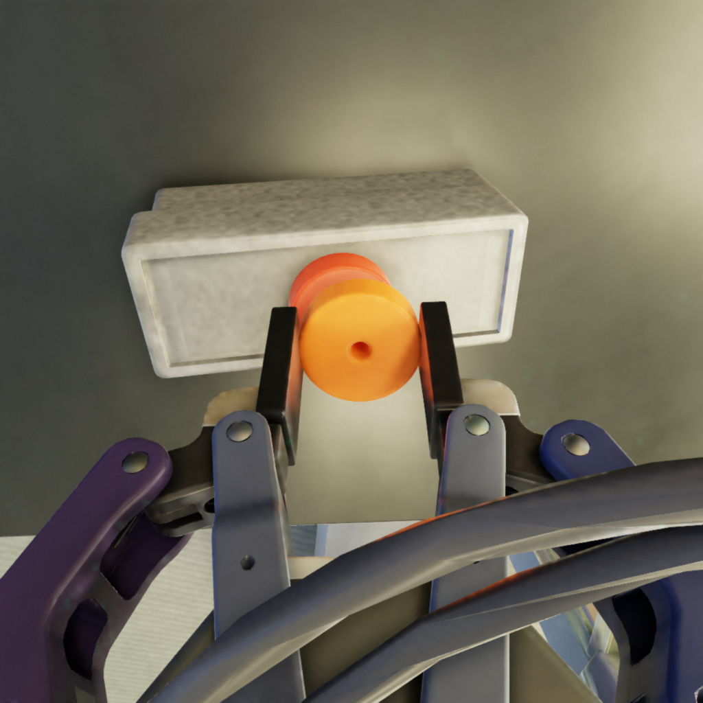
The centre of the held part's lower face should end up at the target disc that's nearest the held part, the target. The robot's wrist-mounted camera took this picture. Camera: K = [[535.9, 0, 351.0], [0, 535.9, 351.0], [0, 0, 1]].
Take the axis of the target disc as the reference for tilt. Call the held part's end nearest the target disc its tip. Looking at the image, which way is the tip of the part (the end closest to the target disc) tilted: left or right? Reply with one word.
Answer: right
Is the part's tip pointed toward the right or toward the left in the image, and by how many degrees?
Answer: Toward the right, 7°
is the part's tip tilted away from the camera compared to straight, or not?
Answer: yes
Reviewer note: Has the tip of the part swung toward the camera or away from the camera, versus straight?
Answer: The tip has swung 5° away from the camera.
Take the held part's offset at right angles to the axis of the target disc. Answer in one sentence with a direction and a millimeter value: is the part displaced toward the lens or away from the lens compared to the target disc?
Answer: It is displaced 1.0 mm toward the lens.
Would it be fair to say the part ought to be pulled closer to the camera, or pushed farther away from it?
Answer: pushed
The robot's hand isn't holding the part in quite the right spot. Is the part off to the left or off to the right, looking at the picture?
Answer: It's off to the right.
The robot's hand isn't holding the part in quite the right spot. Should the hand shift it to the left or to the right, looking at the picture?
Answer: It should shift it to the left.
